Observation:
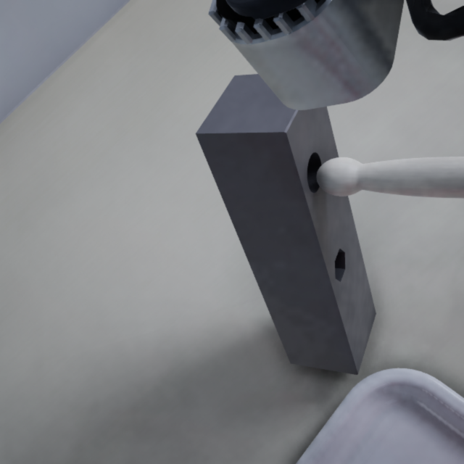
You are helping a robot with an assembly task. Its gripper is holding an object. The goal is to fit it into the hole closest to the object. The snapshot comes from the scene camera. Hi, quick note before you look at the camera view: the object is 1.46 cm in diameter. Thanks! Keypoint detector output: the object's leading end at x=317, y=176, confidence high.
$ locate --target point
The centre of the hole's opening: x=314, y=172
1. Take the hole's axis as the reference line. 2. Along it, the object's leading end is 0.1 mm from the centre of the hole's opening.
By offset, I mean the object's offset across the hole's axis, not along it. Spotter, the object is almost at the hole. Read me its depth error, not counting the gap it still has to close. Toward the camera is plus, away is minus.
-2.6 mm
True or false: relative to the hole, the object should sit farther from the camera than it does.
False
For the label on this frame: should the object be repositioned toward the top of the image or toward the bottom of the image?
Top
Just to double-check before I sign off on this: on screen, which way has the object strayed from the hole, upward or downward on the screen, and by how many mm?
Downward, 1.5 mm
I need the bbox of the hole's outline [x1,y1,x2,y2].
[307, 152, 321, 192]
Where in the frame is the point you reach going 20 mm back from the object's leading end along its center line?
x=368, y=177
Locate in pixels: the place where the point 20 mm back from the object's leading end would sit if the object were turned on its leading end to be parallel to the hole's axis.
x=368, y=177
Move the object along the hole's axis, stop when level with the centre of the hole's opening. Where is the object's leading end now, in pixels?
x=317, y=176
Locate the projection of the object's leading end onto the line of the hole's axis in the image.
x=315, y=172
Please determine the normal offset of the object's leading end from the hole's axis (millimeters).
3.0
